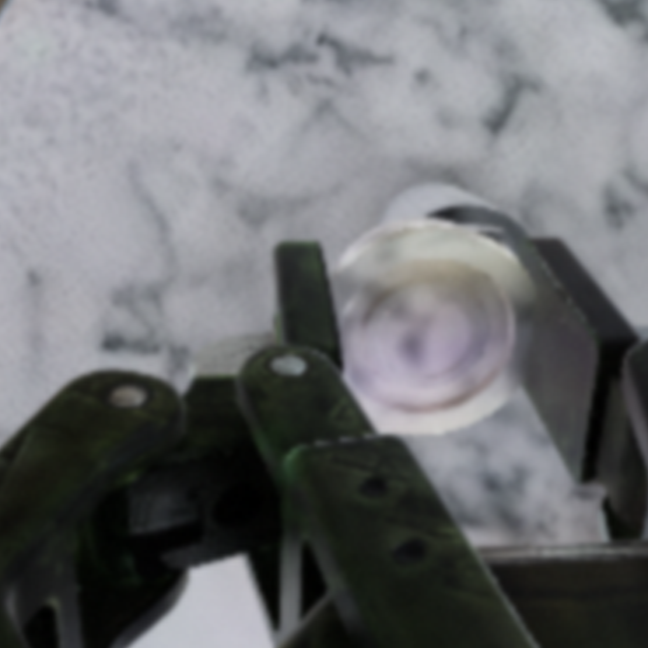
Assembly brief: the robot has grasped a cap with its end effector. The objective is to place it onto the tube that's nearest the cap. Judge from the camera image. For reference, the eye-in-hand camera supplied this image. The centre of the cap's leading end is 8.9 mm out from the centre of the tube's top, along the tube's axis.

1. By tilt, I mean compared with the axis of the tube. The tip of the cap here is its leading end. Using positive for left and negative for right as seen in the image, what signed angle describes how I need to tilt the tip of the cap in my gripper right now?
-5°
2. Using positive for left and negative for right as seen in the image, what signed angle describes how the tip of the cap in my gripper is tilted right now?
5°
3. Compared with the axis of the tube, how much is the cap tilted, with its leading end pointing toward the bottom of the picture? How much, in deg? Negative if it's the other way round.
-19
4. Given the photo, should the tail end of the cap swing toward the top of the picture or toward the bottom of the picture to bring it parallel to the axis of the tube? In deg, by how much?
19° up
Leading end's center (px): (414, 298)
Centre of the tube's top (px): (473, 295)
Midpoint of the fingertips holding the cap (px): (412, 292)
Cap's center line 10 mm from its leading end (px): (423, 329)
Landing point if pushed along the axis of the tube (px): (410, 290)
